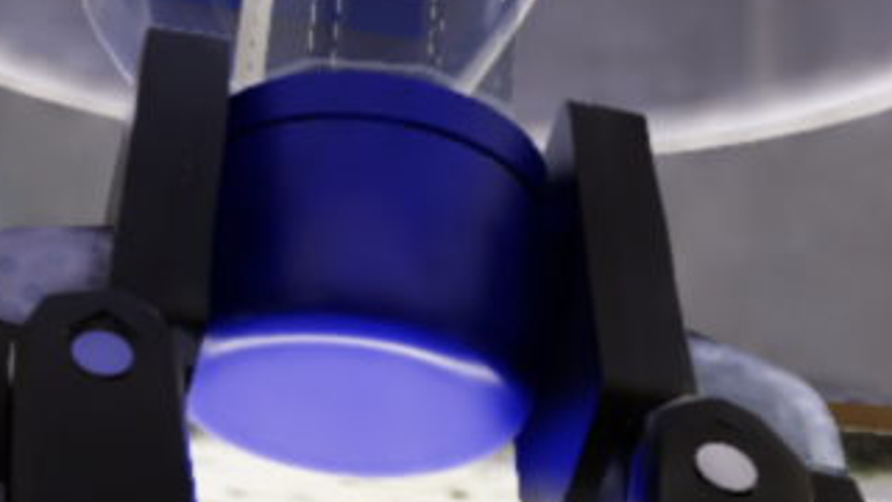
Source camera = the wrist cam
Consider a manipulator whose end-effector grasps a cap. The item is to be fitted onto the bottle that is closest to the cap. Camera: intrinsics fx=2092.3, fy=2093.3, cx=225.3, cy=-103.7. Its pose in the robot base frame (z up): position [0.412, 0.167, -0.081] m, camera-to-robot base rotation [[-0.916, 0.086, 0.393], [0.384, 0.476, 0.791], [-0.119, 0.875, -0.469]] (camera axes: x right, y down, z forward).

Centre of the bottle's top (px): [372, 118]
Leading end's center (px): [366, 173]
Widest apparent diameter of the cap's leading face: 361 px
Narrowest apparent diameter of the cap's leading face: 189 px
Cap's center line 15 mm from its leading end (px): [351, 328]
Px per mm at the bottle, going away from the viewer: 4.3
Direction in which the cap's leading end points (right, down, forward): [0.12, -0.77, 0.62]
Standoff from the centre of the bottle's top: 5.3 mm
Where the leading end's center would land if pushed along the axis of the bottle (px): [371, 117]
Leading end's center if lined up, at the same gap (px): [366, 174]
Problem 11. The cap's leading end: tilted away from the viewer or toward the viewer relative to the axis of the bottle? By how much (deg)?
Away, 10°
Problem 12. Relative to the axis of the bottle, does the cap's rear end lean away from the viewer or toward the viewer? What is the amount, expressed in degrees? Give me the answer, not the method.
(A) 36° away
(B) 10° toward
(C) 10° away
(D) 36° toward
B
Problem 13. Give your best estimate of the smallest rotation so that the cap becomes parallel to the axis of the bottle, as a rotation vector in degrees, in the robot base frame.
[-10, 4, 0]
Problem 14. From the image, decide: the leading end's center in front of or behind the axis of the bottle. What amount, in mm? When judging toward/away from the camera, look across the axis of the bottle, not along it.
In front, 0.2 mm
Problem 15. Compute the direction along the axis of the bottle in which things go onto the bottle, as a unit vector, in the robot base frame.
[0.00, 0.00, -1.00]
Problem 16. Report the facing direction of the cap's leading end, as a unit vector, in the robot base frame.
[0.06, 0.17, -0.98]
